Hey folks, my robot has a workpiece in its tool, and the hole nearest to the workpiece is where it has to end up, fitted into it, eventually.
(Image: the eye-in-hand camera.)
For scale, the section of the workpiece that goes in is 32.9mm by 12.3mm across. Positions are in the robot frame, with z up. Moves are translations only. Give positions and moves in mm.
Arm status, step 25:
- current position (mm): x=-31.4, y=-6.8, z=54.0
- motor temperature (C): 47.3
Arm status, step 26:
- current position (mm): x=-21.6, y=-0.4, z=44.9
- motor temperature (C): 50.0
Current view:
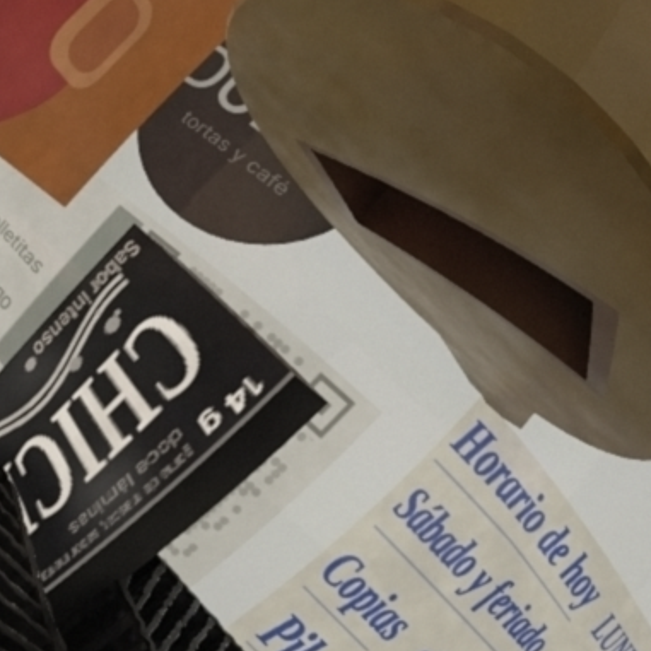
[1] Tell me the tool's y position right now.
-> -0.4

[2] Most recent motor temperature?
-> 50.0 C
